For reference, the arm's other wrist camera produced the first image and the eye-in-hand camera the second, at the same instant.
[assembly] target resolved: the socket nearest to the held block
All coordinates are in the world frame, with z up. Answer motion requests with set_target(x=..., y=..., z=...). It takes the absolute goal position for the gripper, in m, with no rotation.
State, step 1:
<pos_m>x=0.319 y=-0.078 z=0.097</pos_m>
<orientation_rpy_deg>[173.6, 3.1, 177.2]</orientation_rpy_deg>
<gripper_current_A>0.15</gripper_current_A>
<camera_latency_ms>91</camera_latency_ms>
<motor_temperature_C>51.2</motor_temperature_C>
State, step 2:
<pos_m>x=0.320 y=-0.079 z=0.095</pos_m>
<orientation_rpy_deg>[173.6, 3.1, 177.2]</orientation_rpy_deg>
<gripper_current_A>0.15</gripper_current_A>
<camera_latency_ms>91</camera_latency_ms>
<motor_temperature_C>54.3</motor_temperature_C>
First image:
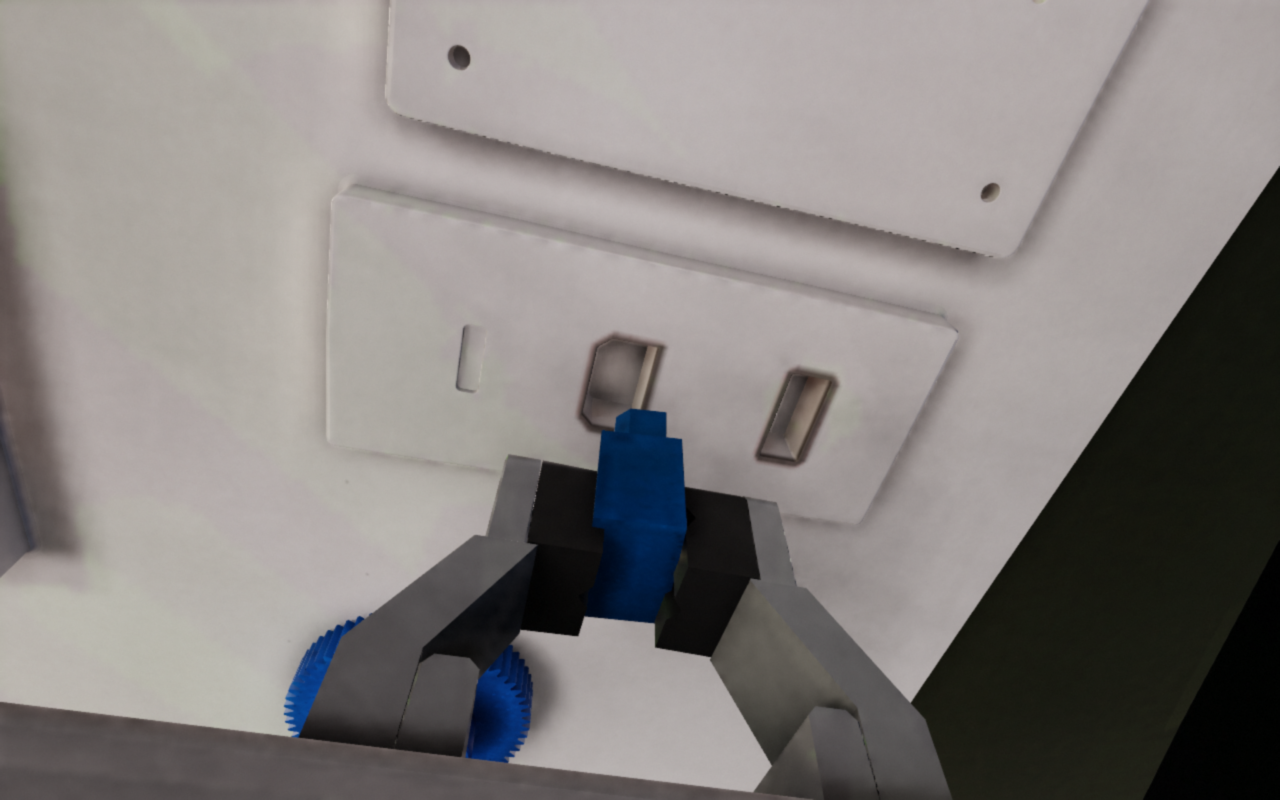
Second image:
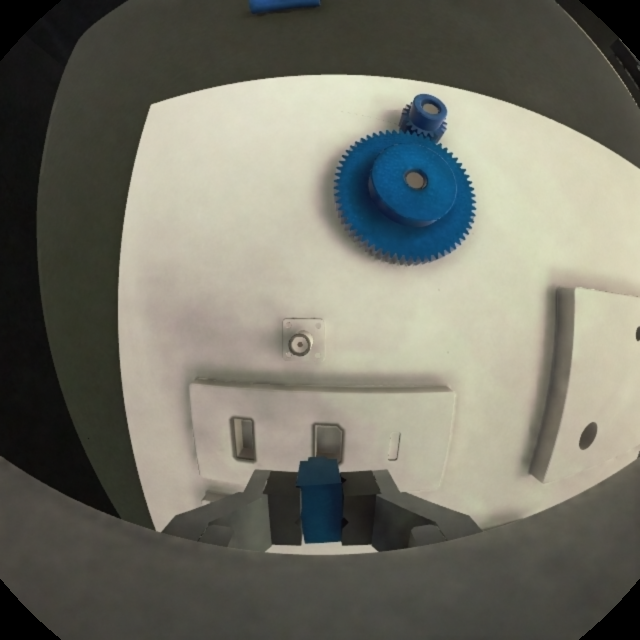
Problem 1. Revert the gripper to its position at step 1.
set_target(x=0.319, y=-0.078, z=0.097)
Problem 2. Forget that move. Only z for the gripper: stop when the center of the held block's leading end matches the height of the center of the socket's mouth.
set_target(x=0.320, y=-0.079, z=0.073)
